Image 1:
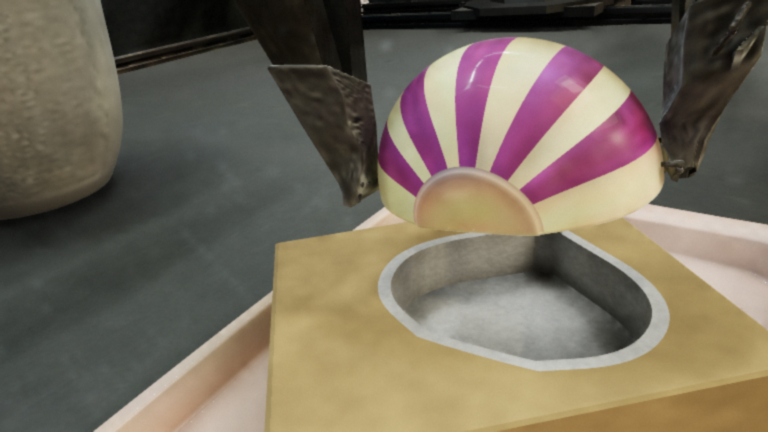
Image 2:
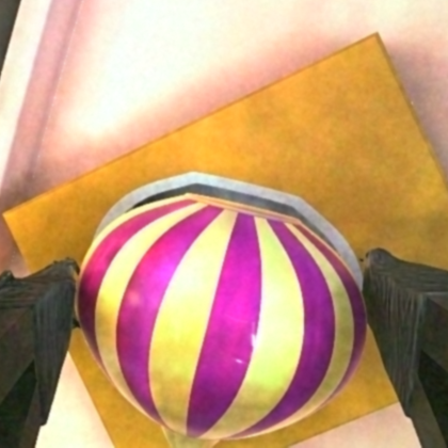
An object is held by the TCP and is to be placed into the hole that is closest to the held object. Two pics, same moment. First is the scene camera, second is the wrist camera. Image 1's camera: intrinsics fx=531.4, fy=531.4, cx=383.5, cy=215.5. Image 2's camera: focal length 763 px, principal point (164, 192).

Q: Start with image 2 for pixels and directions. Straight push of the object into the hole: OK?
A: Not yet. Swing the object's tail end 7° to the left, pivoting on its leading end. Then slide it straight in.
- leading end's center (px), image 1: (511, 185)
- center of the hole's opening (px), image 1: (512, 285)
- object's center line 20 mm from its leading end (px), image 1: (499, 92)
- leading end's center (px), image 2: (217, 310)
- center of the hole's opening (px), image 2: (222, 287)
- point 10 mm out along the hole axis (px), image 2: (219, 296)
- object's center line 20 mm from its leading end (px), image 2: (224, 334)
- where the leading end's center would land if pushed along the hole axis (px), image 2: (223, 285)
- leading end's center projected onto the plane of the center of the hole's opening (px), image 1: (511, 286)
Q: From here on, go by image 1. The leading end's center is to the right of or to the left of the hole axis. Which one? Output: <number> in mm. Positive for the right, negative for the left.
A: -0.4
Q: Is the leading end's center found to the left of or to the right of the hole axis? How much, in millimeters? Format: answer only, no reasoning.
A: 0.4 mm left
